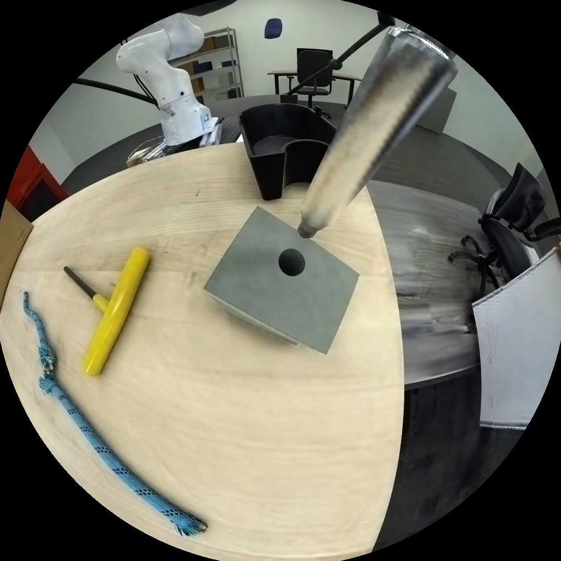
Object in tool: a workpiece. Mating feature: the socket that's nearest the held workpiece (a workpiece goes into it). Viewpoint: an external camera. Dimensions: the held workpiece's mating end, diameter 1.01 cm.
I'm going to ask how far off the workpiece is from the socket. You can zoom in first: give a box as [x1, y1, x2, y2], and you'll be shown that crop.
[250, 170, 380, 300]
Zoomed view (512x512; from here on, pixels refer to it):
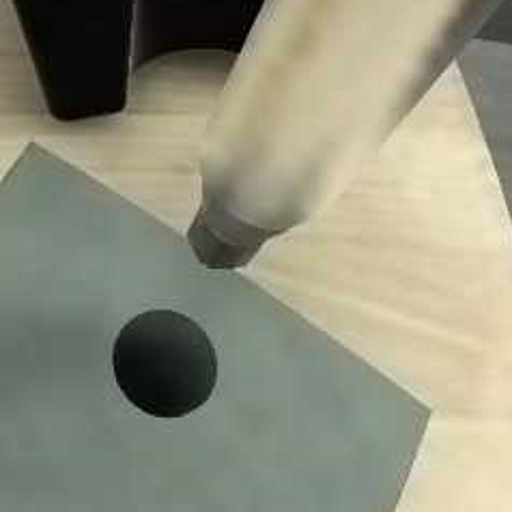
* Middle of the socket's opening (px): (166, 363)
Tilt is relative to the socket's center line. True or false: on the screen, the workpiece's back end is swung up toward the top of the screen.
True
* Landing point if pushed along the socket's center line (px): (139, 317)
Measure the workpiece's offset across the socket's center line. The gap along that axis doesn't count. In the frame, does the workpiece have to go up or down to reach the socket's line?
It has to go down in the frame.
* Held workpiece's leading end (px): (210, 256)
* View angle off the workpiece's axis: 30°
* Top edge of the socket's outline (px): (165, 309)
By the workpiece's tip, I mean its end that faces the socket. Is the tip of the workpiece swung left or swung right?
It's swung right.
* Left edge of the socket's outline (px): (112, 358)
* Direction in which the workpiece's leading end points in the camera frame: [-0.17, 0.21, 0.96]
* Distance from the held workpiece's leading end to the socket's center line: 5.6 mm
